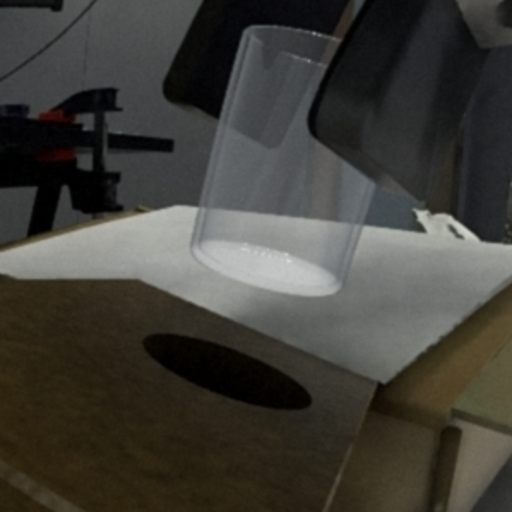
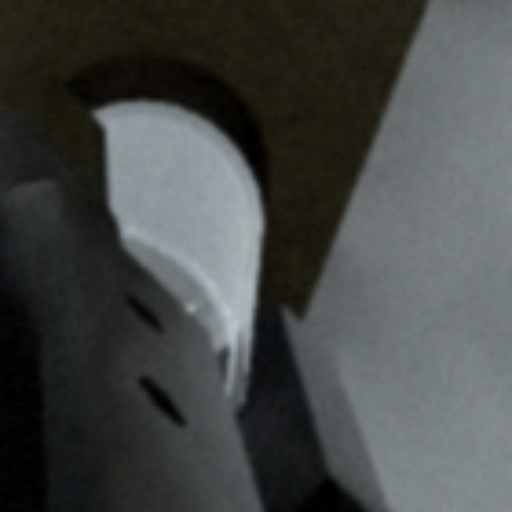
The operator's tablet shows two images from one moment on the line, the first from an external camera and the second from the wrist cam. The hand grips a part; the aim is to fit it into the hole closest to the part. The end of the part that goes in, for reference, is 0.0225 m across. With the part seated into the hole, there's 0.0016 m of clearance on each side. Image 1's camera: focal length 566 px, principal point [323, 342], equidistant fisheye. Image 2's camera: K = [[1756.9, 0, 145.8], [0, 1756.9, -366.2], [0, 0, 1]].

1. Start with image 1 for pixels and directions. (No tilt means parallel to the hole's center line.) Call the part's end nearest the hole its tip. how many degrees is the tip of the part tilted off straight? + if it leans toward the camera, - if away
-8.4°
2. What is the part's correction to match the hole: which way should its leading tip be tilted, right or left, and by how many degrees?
Left, 6.1 degrees
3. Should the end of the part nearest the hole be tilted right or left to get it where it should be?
left
